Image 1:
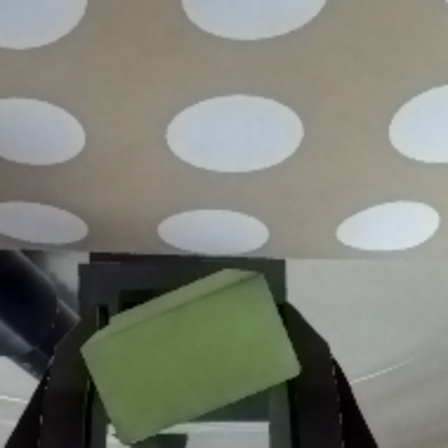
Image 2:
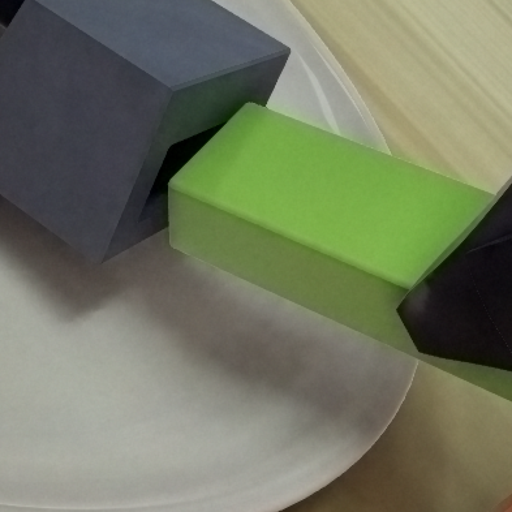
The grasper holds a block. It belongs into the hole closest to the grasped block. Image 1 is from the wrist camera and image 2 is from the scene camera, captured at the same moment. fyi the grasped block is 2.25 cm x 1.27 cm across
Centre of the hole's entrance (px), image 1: (185,326)
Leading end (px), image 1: (183,326)
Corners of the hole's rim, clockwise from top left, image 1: (118,289), (251,286), (253,363), (119,366)
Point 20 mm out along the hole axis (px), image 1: (185,307)
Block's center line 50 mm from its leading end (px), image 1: (187,346)
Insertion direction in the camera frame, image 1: [0.03, 0.07, 1.00]
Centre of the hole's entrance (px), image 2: (194,165)
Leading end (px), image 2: (208,171)
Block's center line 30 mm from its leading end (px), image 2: (393,248)
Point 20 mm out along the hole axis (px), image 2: (304,239)
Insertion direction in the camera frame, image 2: [-0.80, -0.53, 0.28]
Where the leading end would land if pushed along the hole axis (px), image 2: (196,163)
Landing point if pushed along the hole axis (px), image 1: (183,328)
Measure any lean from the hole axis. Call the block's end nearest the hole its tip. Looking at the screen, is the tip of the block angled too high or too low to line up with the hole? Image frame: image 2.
Too low
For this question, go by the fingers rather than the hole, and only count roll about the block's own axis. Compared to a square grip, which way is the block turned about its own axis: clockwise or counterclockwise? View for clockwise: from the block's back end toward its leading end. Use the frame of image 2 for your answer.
Counterclockwise
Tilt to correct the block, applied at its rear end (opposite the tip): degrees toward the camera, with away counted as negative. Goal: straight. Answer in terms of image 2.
-6°
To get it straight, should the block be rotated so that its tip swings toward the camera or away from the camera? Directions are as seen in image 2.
Toward the camera
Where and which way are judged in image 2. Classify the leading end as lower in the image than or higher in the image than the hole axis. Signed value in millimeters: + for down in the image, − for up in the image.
0
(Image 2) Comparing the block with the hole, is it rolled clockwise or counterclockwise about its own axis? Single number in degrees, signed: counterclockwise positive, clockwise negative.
22
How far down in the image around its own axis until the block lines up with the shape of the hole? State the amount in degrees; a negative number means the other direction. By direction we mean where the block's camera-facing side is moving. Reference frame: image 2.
-22
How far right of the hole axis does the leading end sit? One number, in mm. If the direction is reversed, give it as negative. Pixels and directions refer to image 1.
0
